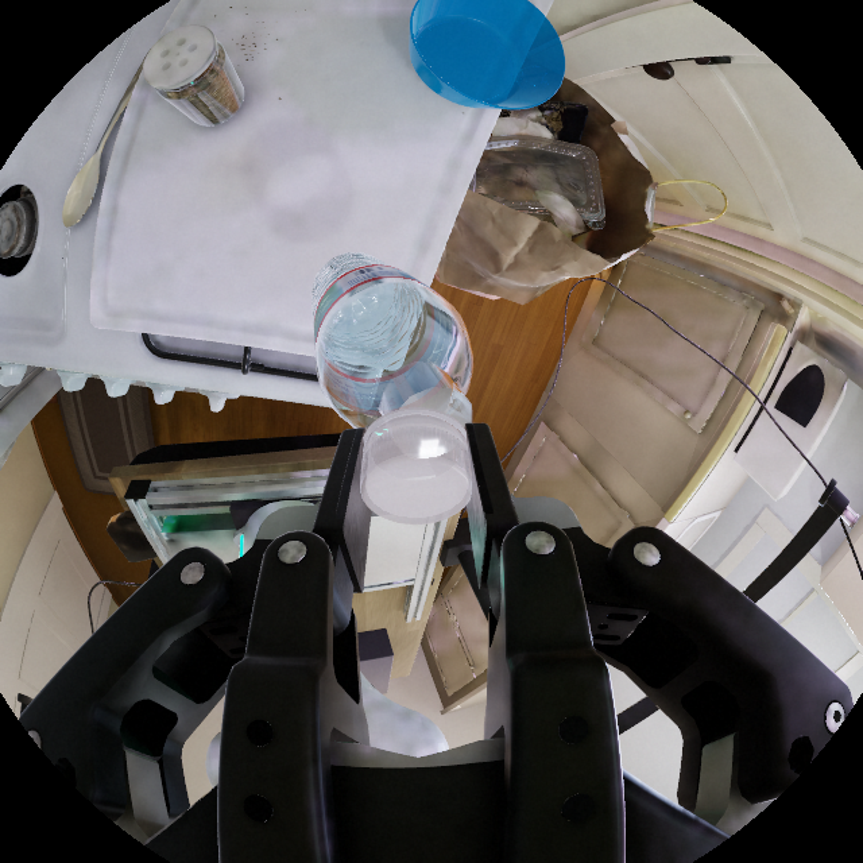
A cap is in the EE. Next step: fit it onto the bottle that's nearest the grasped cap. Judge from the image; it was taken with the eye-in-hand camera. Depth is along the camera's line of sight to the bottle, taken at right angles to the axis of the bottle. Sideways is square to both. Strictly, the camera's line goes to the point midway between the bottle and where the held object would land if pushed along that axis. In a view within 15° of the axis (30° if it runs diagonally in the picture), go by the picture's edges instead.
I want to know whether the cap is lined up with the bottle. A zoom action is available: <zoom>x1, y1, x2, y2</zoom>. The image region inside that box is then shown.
<zoom>270, 300, 490, 520</zoom>
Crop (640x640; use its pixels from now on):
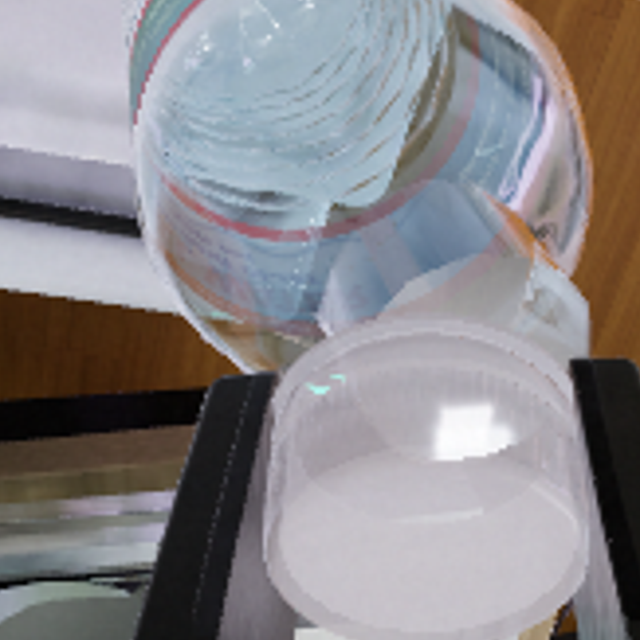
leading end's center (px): (425, 436)
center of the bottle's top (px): (476, 364)
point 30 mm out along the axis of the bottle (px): (602, 578)
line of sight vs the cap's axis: 45 deg
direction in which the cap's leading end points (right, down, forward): [-0.05, -0.66, 0.75]
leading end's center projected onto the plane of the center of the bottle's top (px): (402, 385)
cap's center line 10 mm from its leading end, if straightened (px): (459, 508)
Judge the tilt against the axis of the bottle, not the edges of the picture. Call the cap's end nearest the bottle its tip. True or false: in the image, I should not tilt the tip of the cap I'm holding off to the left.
False
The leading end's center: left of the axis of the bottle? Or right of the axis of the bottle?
left
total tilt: 16 deg
